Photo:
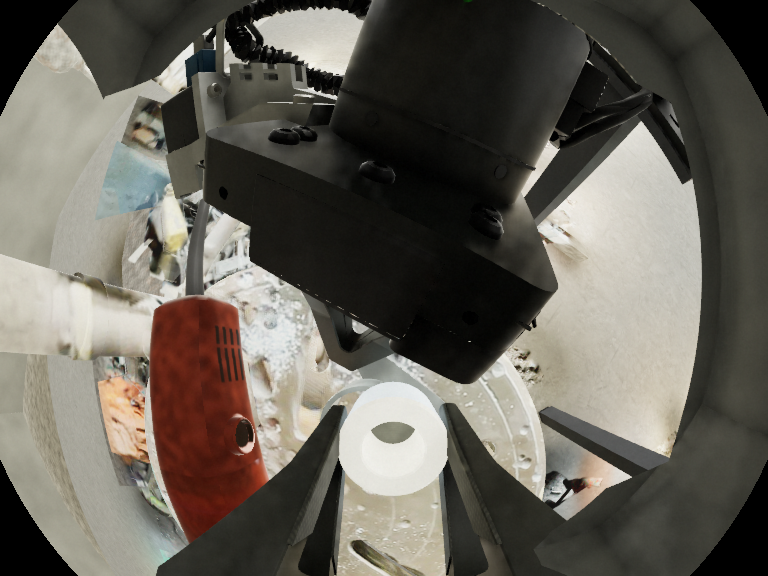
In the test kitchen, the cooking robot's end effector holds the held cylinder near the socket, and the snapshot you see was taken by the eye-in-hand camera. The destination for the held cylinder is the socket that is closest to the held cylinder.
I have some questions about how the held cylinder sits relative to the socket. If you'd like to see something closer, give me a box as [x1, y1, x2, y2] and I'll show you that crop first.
[280, 280, 540, 540]
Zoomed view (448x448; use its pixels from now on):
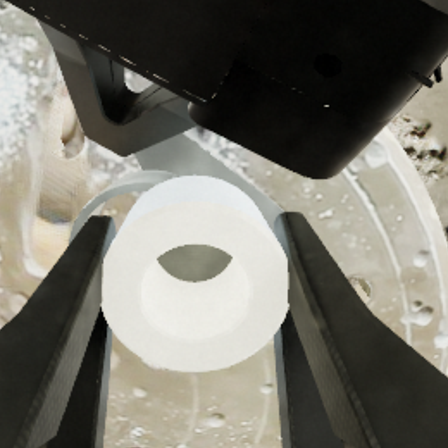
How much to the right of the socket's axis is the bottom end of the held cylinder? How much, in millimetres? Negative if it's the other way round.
9.9
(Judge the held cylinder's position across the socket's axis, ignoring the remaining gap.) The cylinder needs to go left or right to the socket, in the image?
Left
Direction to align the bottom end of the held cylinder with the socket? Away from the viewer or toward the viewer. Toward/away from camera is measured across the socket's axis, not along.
Away
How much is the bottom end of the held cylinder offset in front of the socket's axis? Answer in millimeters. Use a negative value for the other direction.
8.4
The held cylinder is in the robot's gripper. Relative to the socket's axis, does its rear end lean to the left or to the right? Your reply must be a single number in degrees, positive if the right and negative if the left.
3.3
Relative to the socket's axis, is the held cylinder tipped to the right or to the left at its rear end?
Right
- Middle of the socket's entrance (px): (145, 259)
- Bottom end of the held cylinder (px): (194, 244)
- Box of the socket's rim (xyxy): [76, 191, 217, 321]
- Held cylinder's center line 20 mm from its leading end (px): (194, 272)
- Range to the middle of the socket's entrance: 12.7 cm
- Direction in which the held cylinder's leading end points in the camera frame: [0.02, 0.17, 0.99]
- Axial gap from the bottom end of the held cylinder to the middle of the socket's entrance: 1.6 mm
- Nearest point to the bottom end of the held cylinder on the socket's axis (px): (144, 261)
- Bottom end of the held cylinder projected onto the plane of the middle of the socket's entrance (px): (194, 242)
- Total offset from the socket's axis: 13.0 mm
